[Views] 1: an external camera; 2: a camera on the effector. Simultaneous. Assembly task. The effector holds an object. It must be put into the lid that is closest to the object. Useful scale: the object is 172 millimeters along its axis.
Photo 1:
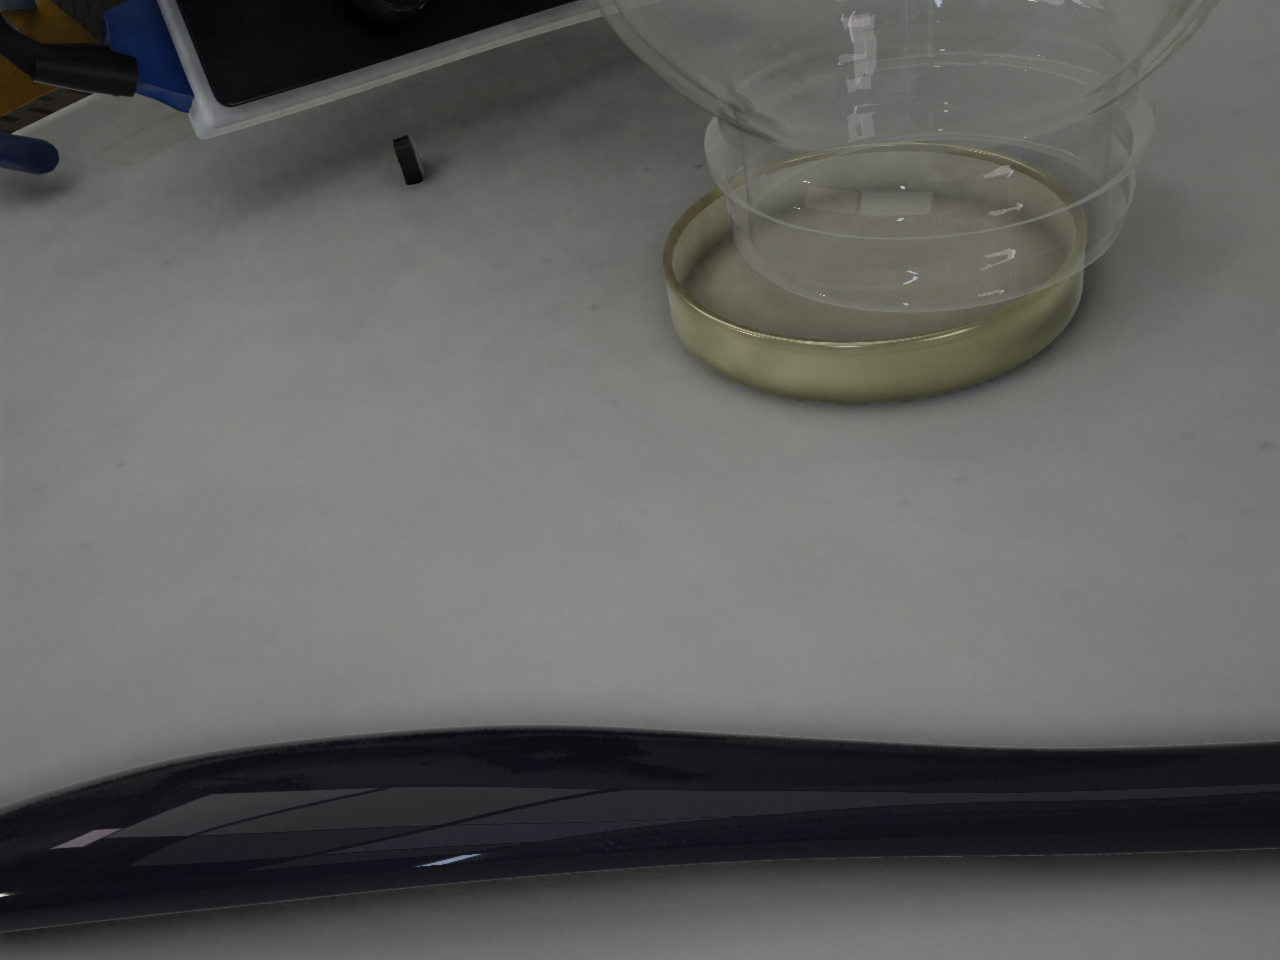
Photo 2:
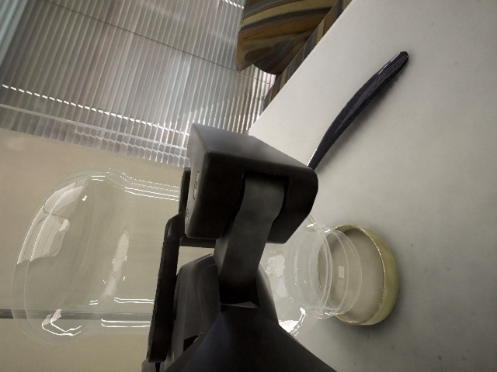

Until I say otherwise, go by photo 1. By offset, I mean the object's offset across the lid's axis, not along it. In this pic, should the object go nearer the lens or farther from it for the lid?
Farther
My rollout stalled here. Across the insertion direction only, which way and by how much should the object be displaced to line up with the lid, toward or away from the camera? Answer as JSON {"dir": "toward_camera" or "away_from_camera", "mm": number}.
{"dir": "away_from_camera", "mm": 3.4}
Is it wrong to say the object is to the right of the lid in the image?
No
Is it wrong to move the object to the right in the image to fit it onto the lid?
Yes
